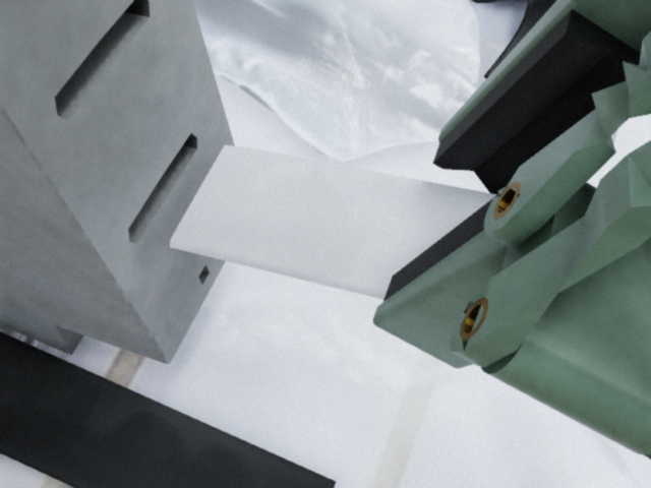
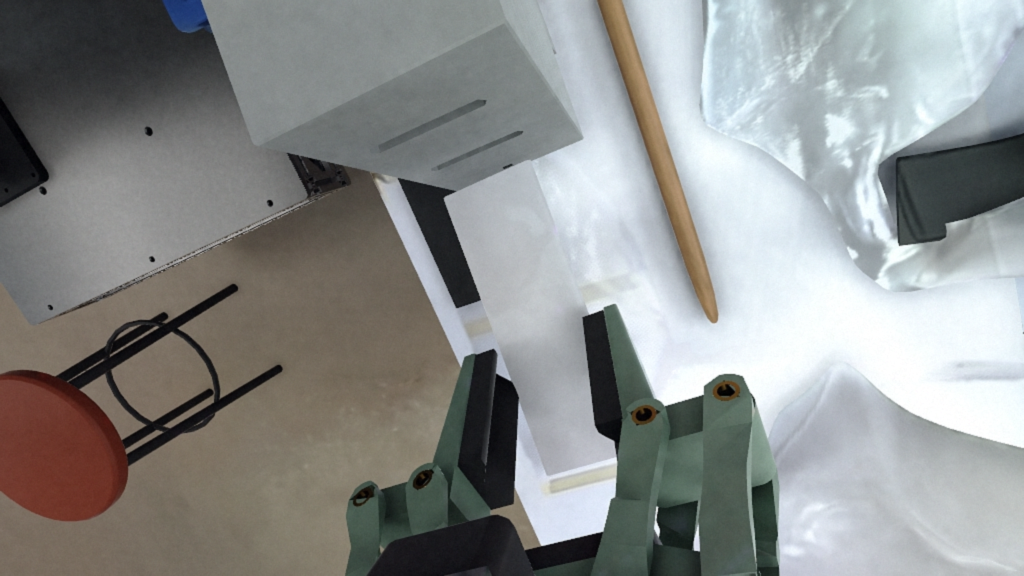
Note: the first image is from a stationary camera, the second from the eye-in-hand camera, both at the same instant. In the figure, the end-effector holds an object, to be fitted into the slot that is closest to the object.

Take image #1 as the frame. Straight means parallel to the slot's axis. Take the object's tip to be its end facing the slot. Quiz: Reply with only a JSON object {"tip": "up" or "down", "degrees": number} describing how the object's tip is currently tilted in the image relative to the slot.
{"tip": "down", "degrees": 3}
